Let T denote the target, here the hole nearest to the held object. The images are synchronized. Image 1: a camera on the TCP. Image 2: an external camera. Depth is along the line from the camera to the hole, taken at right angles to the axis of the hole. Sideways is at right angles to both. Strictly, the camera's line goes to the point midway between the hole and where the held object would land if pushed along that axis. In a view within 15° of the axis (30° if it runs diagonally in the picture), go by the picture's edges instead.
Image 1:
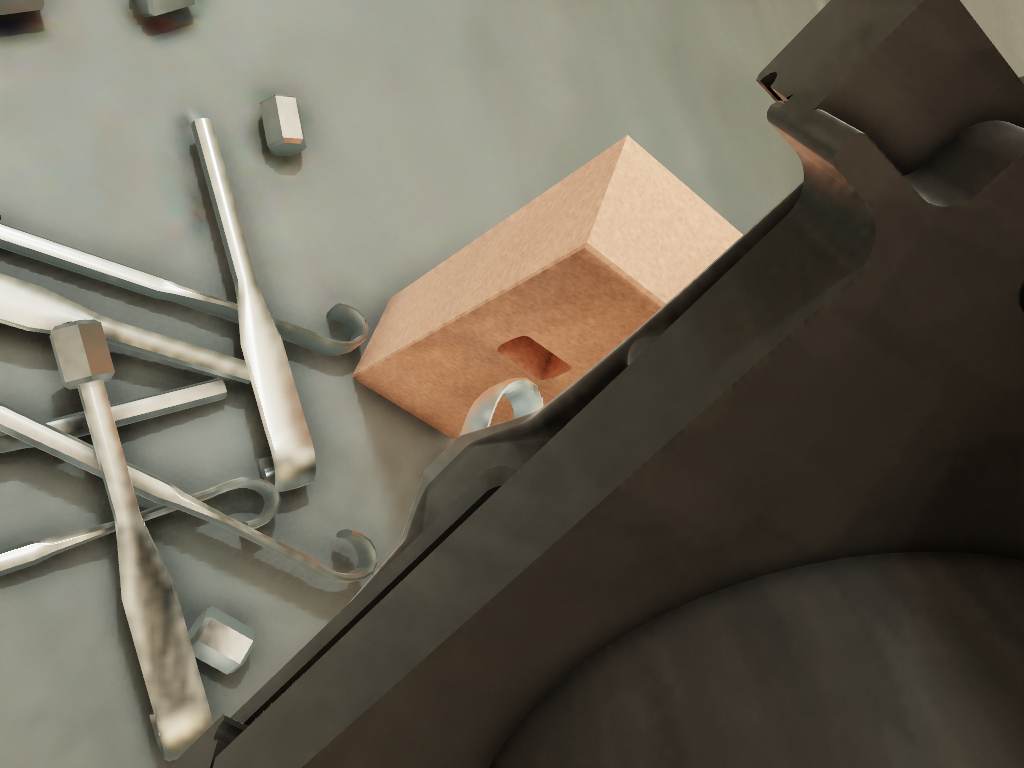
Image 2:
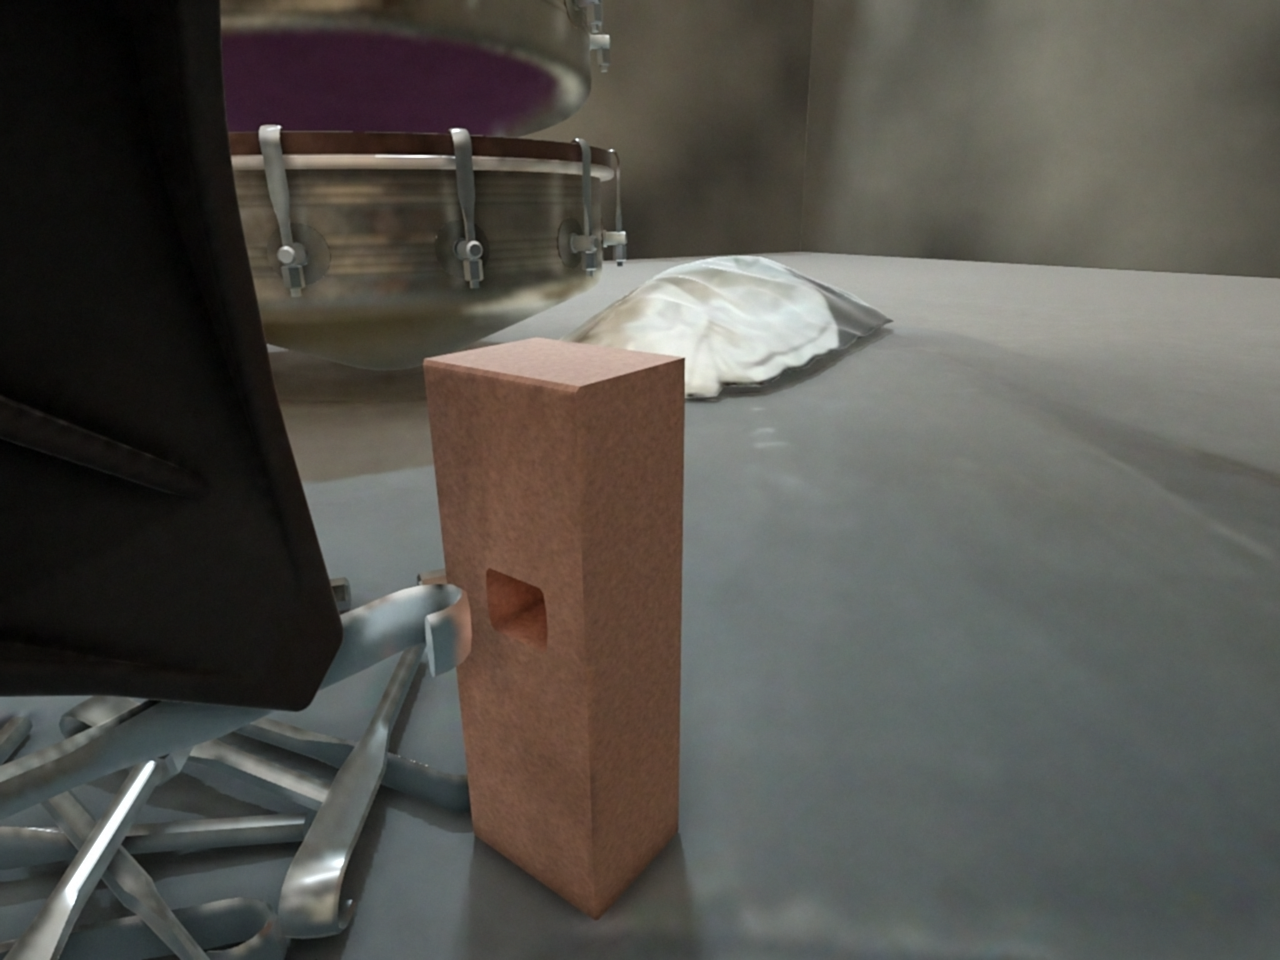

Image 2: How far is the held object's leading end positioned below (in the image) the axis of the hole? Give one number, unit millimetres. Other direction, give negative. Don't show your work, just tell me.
-3.5
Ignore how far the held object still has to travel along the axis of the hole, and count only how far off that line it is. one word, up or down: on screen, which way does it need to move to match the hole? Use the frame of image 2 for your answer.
down
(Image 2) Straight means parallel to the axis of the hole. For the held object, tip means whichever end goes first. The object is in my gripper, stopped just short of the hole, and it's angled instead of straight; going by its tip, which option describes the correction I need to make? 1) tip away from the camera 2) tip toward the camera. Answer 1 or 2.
1
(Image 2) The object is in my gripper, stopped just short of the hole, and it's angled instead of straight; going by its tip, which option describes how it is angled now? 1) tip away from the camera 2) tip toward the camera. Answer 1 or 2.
2
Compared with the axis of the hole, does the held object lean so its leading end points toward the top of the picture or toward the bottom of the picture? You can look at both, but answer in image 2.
down
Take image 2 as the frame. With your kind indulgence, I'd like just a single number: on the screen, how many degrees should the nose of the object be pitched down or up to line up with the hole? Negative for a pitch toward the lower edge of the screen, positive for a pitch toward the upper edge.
+4°
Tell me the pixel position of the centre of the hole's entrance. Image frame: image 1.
(533, 358)
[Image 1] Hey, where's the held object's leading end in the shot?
(520, 385)
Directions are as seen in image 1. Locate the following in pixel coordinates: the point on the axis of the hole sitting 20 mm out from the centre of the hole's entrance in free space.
(504, 435)
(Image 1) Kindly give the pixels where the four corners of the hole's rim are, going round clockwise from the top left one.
(493, 348), (524, 333), (575, 369), (542, 381)
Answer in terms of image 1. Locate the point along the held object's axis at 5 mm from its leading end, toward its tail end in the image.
(511, 404)
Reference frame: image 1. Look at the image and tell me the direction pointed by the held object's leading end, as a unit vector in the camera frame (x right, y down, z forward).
[0.36, -0.79, 0.50]
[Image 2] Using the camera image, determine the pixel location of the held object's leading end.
(464, 613)
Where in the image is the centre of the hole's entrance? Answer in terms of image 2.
(516, 609)
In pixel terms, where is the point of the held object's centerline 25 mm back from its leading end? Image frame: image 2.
(317, 678)
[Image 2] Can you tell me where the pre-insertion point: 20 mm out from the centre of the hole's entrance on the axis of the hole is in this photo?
(420, 663)
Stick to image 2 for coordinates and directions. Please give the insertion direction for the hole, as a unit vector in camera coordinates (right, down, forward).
[0.60, -0.28, 0.75]
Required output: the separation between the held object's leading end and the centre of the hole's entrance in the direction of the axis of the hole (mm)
9.3 mm
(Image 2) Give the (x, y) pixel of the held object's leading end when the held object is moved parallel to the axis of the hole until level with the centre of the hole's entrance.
(506, 591)
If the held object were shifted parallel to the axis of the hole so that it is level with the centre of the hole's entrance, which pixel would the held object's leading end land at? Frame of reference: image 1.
(533, 350)
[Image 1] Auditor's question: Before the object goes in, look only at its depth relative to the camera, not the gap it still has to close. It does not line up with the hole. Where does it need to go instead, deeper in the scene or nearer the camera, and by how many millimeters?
Deeper in the scene, 3.5 mm
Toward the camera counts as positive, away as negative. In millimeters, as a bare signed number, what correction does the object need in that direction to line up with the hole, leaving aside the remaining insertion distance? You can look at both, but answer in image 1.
-3.5
